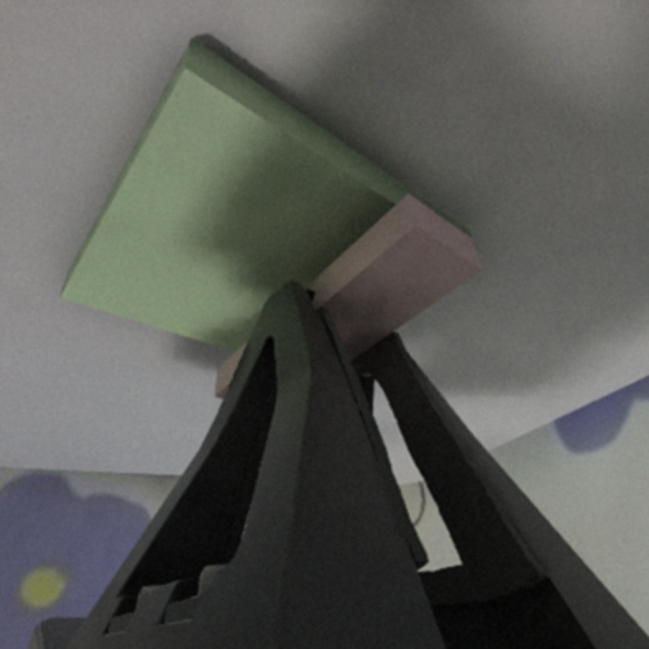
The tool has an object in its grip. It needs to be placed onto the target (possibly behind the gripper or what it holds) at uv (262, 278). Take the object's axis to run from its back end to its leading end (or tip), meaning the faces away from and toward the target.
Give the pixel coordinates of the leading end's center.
(324, 314)
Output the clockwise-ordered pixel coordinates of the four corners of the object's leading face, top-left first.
(217, 369), (408, 193), (472, 238), (274, 387)
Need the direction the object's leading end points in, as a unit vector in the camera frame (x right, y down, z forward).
[-0.05, -0.80, 0.59]
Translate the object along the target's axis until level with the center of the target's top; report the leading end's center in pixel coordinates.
(323, 284)
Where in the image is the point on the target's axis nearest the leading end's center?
(261, 308)
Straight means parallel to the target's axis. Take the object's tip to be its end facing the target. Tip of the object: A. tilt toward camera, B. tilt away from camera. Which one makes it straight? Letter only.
A
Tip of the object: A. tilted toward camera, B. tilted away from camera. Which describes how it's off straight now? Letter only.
B
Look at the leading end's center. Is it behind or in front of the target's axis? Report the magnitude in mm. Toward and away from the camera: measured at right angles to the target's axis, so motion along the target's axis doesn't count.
behind, 2.2 mm
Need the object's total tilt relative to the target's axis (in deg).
5.2 degrees
